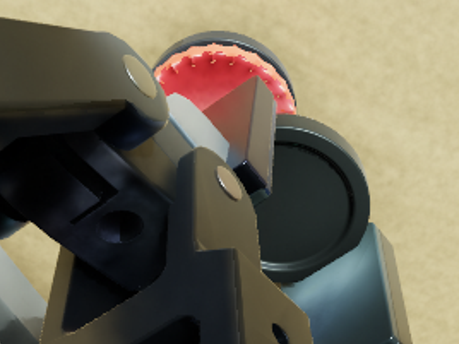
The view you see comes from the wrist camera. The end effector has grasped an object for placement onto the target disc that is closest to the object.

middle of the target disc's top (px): (215, 131)
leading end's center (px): (281, 192)
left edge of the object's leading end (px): (195, 189)
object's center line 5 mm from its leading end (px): (280, 205)
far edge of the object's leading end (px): (280, 265)
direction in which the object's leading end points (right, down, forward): [-0.02, -0.28, 0.96]
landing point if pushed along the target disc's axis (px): (279, 170)
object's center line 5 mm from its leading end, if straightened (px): (282, 205)
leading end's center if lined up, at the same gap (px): (213, 152)
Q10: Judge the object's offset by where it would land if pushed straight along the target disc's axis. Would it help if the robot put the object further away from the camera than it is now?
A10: No
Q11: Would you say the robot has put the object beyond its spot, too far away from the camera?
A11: Yes
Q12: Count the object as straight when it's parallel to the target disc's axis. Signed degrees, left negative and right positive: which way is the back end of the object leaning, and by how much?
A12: -4°
